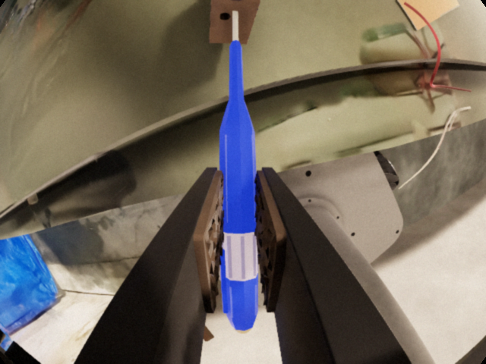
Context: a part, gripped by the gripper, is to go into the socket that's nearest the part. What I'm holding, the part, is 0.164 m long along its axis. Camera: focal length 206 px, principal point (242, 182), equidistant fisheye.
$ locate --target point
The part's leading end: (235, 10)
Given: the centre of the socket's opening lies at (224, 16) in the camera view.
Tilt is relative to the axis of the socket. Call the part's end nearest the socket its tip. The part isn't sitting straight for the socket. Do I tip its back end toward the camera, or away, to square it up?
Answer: Away
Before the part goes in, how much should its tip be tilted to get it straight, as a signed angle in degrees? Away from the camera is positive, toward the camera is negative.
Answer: -3°
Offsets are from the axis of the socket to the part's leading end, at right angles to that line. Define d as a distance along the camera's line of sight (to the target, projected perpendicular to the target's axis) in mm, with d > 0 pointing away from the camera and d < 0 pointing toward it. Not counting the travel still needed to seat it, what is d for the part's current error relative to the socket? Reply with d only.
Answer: -4.9
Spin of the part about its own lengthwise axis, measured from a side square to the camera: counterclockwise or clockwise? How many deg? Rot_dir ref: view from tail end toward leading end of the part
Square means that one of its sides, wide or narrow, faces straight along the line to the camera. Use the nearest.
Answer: Unclear from this view: probably between 37° clockwise and 3° clockwise. A closer look or another angle would help.
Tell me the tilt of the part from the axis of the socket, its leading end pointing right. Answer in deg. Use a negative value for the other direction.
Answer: 1
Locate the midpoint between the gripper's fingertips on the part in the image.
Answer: (239, 199)
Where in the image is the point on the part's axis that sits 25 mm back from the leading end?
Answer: (235, 40)
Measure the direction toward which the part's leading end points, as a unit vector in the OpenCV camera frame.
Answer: [-0.03, -1.00, 0.06]
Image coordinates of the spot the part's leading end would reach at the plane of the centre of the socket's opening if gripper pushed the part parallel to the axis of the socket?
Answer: (235, 10)
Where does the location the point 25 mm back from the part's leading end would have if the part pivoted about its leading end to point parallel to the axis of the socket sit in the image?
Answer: (236, 41)
